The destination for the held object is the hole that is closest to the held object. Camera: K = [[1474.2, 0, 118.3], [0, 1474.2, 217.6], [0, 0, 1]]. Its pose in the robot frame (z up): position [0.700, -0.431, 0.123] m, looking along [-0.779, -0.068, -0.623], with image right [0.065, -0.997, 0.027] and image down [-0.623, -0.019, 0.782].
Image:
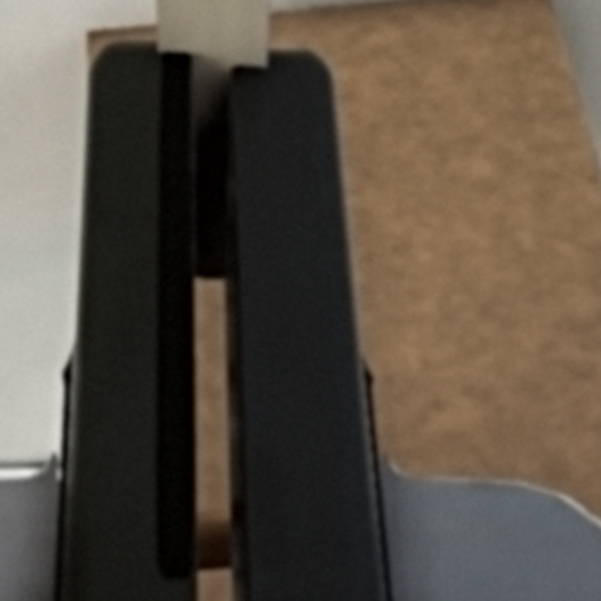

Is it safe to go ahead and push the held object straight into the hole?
Not yet. Swing the held object's back end 4.9 deg left and 3.0 deg closer to the camera, pivoting on its leading end. Roll it 8.8 deg counterclockwise, as seen from its back end. Move the held object 4.0 mm closer to the camera. Then slide it straight in.
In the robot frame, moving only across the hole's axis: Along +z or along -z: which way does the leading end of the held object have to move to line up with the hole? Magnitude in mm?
4.0 mm +z
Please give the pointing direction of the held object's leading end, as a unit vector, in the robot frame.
[-0.99, -0.10, 0.06]
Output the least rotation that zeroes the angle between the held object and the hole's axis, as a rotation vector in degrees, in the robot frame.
[1, -3, 5]
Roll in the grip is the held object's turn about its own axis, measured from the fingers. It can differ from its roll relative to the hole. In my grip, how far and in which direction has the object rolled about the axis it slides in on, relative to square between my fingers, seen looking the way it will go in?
6.2° clockwise
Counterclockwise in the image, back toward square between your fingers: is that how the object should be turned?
Yes
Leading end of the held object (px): (209, 273)
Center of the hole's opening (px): (229, 538)
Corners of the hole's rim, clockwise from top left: (165, 513), (289, 504), (295, 564), (168, 573)
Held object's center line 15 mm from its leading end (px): (212, 123)
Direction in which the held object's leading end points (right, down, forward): [0.03, 0.66, 0.75]
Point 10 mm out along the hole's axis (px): (222, 484)
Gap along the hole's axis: 33.7 mm
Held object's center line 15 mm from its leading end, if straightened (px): (193, 134)
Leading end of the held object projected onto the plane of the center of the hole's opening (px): (235, 496)
